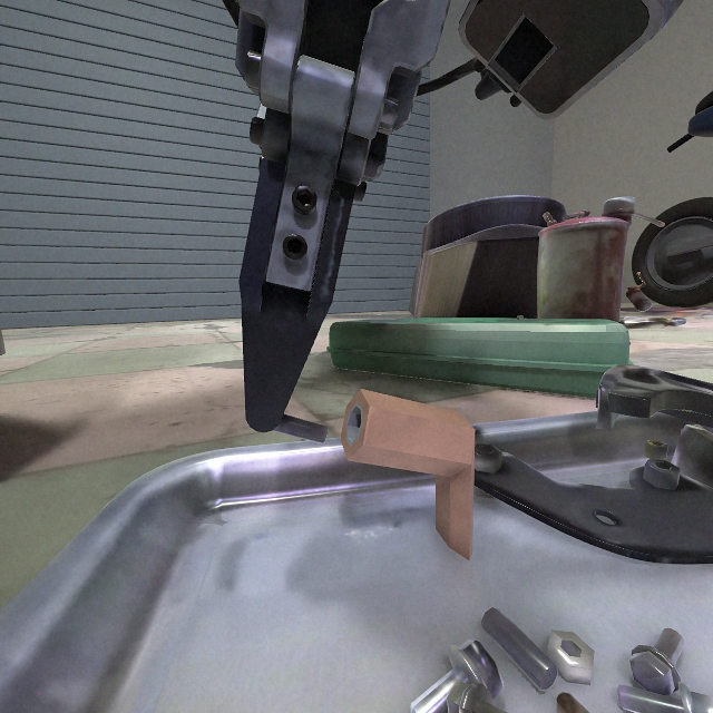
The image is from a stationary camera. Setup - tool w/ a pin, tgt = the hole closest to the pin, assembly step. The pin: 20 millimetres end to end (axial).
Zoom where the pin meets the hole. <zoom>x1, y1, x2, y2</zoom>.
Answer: <zoom>260, 400, 390, 530</zoom>
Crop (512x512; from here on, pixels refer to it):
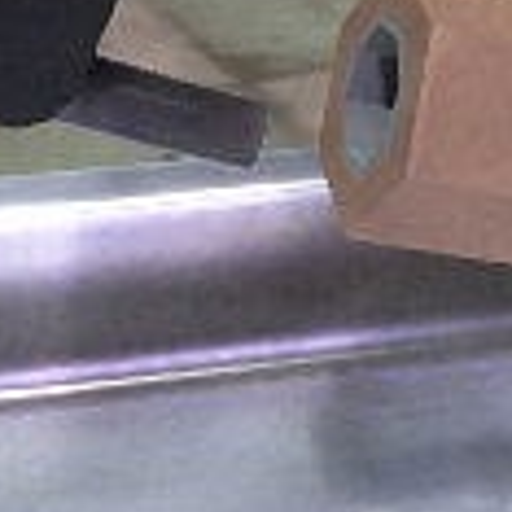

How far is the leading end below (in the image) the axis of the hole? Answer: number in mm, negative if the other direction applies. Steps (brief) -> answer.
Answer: Leading end at (256, 138), hole at (370, 93)
Gap along the axis ≈ 7.1 mm
Pushed straight in, it lands at (349, 154)
Its miss has a component of 64.2 px toward the bottom of the picture
Scale that way ≈ 14.46 px/mm
Offset = 64.2 / 14.46 = 4.4 mm
Answer: 4.4

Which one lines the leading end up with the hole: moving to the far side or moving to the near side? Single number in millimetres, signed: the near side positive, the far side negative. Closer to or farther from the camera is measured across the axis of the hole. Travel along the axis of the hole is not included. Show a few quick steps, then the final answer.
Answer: Leading end at (256, 138), hole at (370, 93)
Gap along the axis ≈ 7.1 mm
Pushed straight in, it lands at (349, 154)
Its miss has a component of 9.2 px to the far side
Scale that way ≈ 5.27 px/mm
Offset = 9.2 / 5.27 = 1.7 mm
Answer: 1.7

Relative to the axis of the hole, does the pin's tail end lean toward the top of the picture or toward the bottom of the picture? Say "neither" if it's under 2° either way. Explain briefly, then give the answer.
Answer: Leading end at (256, 138)
10 mm back along its center line: (118, 100)
If it were straight, that would be at (115, 112)
The difference has a component of 12.1 px toward the top of the picture
At about 15.36 px/mm, that's 12.1 / 15.36 = 0.8 mm
Its tail end leans asin(0.8 / 10) = 5° that way, so its leading end points toward the bottom of the picture
Answer: up

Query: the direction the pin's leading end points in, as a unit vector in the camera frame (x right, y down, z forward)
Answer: [0.90, 0.32, 0.31]
